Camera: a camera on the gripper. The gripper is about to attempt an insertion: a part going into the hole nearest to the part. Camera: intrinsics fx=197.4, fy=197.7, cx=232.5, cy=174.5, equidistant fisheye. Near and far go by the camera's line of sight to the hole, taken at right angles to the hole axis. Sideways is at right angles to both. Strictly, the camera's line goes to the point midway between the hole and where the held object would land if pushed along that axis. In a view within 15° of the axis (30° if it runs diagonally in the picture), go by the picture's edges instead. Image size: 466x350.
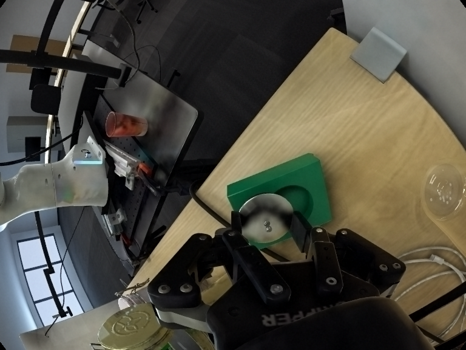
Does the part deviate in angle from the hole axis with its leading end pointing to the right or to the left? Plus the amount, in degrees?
right, 1°
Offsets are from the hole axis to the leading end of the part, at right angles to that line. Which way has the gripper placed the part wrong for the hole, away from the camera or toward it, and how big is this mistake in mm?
Toward the camera, 21.9 mm.
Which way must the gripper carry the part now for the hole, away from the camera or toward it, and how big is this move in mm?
Away from the camera, 21.9 mm.
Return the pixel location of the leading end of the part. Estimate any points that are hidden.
(264, 215)
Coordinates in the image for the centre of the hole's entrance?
(290, 209)
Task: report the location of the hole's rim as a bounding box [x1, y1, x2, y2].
[265, 185, 313, 230]
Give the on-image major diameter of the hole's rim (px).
51 px
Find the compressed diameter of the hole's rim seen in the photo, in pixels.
42 px
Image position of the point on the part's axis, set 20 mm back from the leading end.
(268, 227)
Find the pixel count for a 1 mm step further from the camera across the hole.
0.8
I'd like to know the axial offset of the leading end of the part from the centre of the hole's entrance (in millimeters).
24.5 mm
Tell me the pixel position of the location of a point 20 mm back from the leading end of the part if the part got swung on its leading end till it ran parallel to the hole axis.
(268, 227)
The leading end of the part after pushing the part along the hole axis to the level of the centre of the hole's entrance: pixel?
(260, 203)
